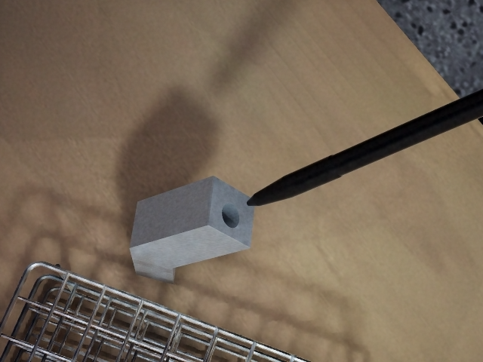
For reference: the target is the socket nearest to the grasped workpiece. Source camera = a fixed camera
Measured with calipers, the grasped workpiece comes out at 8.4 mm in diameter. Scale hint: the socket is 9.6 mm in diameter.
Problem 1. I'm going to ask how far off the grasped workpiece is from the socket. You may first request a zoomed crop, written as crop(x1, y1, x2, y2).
crop(190, 140, 310, 260)
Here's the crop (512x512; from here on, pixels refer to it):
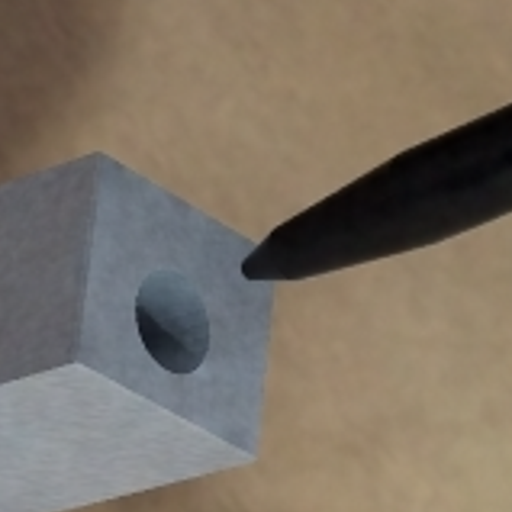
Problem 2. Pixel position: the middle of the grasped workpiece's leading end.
[246, 271]
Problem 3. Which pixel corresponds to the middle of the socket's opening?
[173, 321]
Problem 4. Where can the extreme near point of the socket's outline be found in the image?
[138, 332]
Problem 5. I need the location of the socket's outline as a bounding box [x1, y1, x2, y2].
[135, 268, 209, 374]
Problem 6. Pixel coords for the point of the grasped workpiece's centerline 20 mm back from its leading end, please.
[422, 196]
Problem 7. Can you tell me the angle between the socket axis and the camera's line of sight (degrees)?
50°
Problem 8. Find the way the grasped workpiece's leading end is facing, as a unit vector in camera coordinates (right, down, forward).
[-0.72, 0.33, 0.61]
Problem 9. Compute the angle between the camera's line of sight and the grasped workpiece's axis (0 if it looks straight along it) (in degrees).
52°
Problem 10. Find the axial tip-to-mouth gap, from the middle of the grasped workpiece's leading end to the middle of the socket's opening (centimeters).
1.0 cm
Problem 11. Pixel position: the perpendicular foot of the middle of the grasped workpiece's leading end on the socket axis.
[255, 297]
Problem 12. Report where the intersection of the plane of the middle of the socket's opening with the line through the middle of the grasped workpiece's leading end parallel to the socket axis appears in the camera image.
[164, 296]
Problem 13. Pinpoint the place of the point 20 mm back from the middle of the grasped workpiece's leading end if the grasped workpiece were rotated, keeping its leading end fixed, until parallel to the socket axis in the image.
[427, 216]
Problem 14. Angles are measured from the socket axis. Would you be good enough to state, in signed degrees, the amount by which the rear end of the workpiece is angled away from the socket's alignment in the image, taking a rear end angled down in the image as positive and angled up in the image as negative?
-5°
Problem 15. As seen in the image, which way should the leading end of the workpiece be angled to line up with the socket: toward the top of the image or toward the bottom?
top
